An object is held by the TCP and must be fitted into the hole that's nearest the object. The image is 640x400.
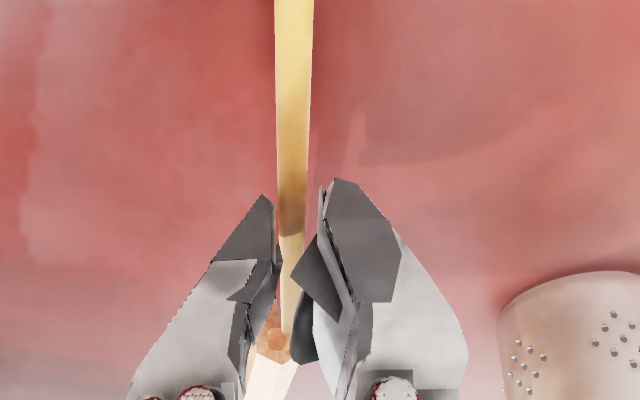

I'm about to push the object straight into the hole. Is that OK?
No. Swing the object's back end 6 degrees right and 8 degrees to the far side, pivoting on its leading end. Move the object 2.2 mm left and 4.7 mm to the near side. Then push it straight in.
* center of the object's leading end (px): (290, 325)
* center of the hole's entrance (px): (279, 339)
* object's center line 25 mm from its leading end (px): (291, 299)
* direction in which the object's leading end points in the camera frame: [-0.04, 0.51, 0.86]
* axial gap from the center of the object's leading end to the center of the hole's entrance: 3.0 mm
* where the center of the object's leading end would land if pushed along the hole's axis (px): (289, 329)
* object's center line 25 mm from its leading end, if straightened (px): (302, 292)
